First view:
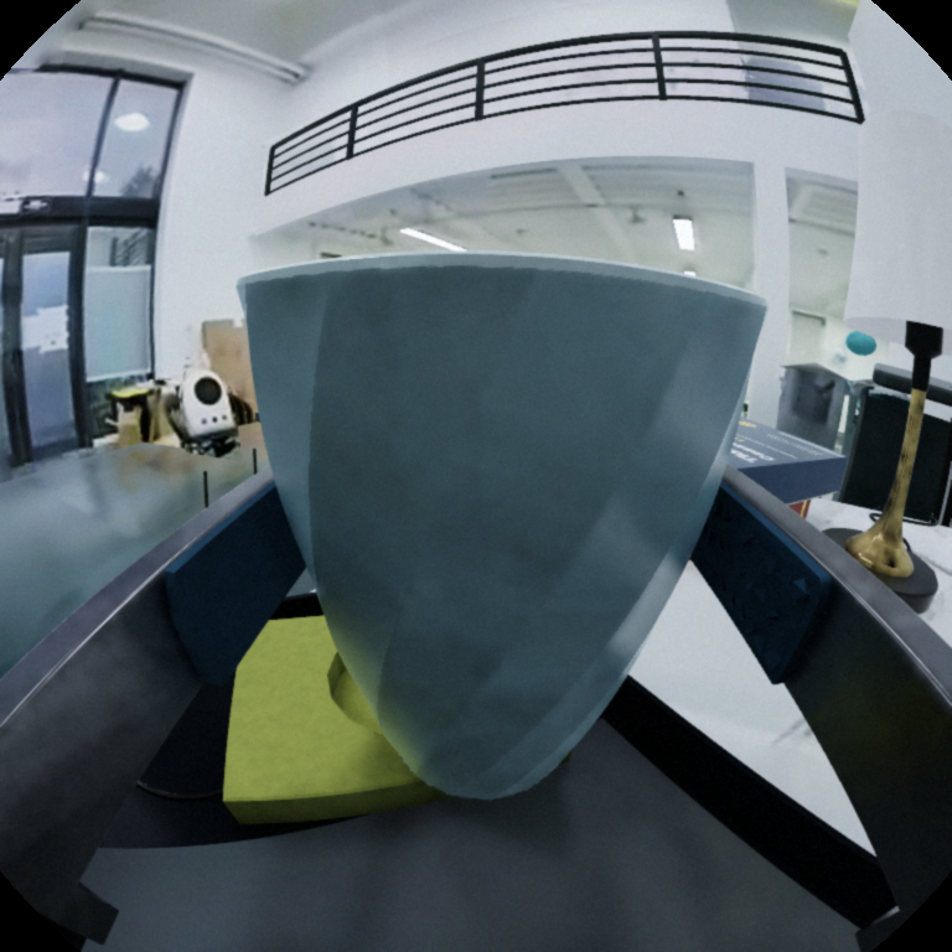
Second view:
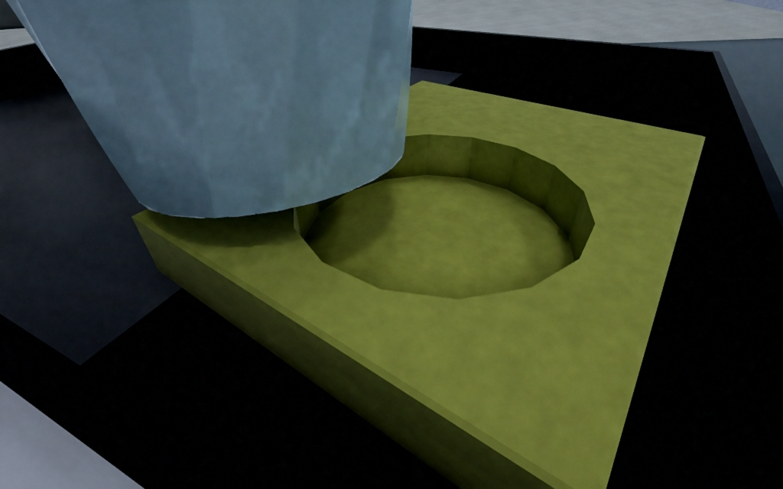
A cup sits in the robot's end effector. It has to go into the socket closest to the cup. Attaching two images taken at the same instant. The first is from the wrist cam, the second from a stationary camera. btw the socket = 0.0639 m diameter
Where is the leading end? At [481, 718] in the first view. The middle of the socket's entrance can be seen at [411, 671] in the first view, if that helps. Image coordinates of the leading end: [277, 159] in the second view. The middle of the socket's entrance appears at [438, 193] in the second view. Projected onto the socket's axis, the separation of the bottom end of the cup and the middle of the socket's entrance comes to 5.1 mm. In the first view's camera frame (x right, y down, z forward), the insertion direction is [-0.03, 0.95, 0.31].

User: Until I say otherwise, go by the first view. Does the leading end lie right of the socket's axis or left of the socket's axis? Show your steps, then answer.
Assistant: Leading end at [481, 718], socket at [411, 671]
Gap along the axis ≈ 5.1 mm
Pushed straight in, it lands at [480, 728]
Its miss has a component of 68.6 px right
Scale that way ≈ 2.83 px/mm
Offset = 68.6 / 2.83 = 24.2 mm
=> Right
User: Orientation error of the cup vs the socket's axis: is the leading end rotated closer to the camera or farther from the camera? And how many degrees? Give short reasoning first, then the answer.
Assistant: If it were straight, the cup would be seen about 40° from end-on
It's seen about 31° from end-on
Its back end leans 40 - 31 = 9° closer to the camera, so its leading end points farther from the camera
=> Farther, 9°
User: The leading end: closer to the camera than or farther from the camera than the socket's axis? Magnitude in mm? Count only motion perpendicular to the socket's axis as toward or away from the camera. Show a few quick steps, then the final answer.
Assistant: The first view: leading end at [481, 718], socket at [411, 671]
The second view: leading end at [277, 159], socket at [438, 193]
Let g be the gap along the axis, d the offset away from the first view's camera, and s the offset to the right in the first view
s ≈ 24.3 mm
In the first view it looks -17.6 mm out along the axis: 0.72 g + 0.69 d - 0.07 s = -17.6
In the second view it looks 5.6 mm out along the axis: 0.86 g - 0.36 d - 0.37 s = 5.6
Solving: g = 5.1 mm, d = -28.4 mm
=> Closer, 28.4 mm
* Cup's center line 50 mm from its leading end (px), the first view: [487, 615]
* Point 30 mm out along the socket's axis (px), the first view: [407, 609]
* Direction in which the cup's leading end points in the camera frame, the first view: [-0.02, 0.89, 0.45]
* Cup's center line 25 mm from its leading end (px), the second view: [247, 37]
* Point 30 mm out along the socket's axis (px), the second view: [448, 46]
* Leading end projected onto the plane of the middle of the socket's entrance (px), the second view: [281, 179]
